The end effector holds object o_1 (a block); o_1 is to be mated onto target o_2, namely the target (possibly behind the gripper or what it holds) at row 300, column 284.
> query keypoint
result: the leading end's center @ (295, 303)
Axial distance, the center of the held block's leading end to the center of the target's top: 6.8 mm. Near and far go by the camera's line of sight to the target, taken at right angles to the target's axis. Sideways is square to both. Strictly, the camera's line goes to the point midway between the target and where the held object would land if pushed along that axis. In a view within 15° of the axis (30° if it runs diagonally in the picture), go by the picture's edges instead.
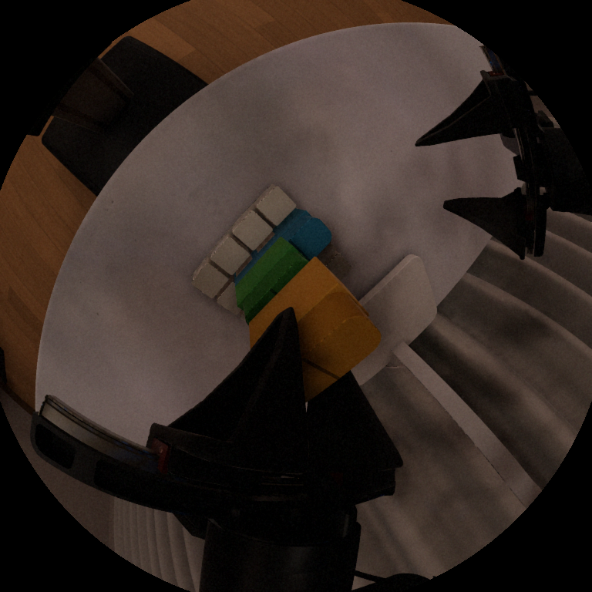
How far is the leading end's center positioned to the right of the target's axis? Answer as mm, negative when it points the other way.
+5

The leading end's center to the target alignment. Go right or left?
Left

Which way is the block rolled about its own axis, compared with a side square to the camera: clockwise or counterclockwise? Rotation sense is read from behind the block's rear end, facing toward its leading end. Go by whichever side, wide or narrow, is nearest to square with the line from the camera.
Counterclockwise

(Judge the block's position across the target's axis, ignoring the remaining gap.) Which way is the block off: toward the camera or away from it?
Away from the camera, 3 mm.

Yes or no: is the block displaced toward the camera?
No

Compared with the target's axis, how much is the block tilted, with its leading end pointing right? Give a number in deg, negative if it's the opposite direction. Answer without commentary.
+6

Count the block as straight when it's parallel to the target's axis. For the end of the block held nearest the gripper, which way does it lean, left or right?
left
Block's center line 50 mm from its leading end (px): (317, 358)
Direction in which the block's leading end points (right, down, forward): [-0.20, -0.48, 0.85]
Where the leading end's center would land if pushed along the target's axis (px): (292, 299)
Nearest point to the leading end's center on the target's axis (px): (286, 305)
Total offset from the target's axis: 6 mm
